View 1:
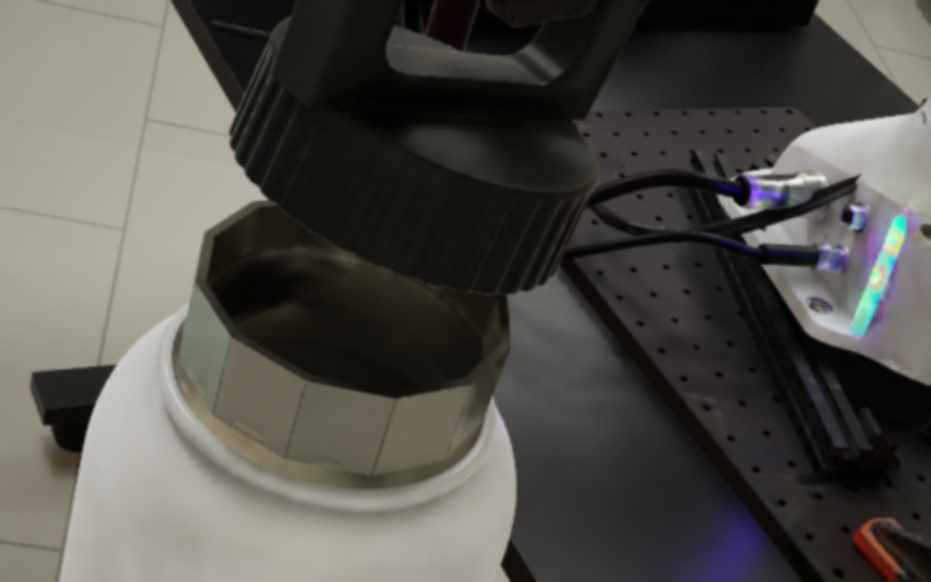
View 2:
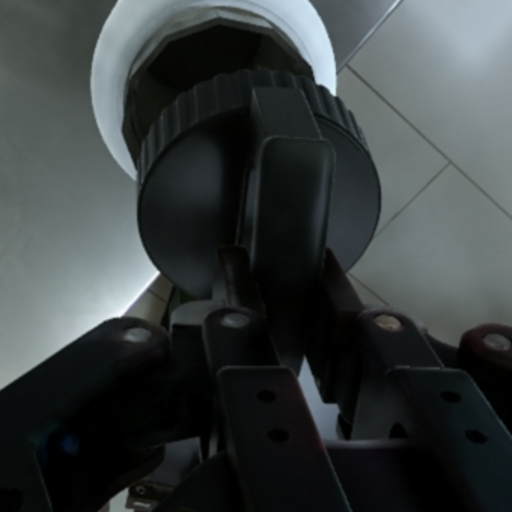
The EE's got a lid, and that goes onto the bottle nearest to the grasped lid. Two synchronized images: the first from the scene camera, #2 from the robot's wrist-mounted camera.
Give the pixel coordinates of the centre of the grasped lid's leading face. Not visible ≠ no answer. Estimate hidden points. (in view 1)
[396, 195]

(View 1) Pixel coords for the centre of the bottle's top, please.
[357, 288]

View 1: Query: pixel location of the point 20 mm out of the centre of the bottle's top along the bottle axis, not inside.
[382, 203]

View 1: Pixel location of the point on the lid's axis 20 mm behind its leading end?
[437, 107]

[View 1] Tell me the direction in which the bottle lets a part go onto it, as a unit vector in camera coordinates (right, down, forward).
[-0.27, 0.78, 0.56]

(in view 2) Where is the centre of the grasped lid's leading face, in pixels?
[251, 178]

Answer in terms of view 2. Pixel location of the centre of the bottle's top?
[222, 125]

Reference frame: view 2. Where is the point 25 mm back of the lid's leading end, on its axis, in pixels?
[260, 226]

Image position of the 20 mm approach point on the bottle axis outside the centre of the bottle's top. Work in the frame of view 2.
[227, 144]

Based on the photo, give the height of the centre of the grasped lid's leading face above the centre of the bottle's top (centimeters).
1.33 cm

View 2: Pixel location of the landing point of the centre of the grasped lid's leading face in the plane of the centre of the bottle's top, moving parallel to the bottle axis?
[246, 164]

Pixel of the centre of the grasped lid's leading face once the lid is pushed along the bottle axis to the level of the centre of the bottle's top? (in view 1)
[380, 250]

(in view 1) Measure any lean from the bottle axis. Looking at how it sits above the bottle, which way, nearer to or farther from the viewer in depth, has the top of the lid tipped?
Away from the viewer

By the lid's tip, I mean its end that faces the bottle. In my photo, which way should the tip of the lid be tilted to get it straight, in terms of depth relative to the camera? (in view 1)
Away from the camera

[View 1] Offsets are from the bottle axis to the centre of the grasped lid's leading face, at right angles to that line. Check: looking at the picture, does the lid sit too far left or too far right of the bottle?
Too far right

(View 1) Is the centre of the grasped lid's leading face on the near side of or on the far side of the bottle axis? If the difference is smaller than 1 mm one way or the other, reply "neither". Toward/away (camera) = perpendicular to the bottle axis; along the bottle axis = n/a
Far side

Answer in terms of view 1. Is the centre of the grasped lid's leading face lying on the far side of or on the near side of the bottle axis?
Far side

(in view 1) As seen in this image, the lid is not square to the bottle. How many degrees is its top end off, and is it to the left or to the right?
7 degrees, to the right

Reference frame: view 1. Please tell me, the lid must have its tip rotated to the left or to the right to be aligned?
To the right.
